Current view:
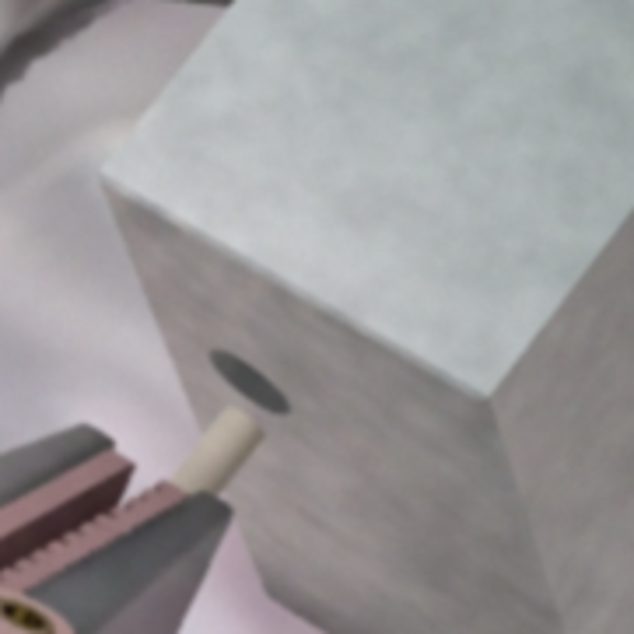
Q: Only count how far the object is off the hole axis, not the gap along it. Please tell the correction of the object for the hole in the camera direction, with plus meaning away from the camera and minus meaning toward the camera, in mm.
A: +8.6 mm
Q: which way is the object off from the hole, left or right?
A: right
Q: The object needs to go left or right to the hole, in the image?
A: Left
